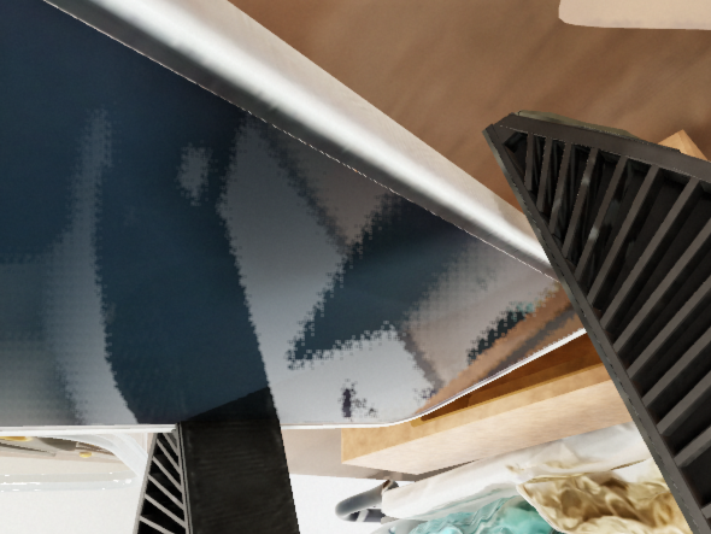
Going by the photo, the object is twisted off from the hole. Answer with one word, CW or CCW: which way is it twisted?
CCW
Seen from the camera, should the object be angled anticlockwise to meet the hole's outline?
No
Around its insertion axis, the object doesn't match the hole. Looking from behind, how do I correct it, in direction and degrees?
Clockwise by 9.4°
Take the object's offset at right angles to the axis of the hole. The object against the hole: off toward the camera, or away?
away
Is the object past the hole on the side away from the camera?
Yes
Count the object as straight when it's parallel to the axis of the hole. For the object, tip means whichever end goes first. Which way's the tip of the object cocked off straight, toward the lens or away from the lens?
Away
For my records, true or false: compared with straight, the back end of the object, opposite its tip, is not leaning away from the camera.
True
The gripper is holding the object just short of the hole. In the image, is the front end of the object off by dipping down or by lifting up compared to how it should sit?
up
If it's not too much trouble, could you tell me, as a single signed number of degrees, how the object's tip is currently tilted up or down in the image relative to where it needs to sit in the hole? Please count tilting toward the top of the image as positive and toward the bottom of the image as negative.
+4.6°
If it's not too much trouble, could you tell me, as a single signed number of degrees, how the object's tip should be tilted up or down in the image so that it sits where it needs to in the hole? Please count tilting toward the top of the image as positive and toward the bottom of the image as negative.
-4.6°
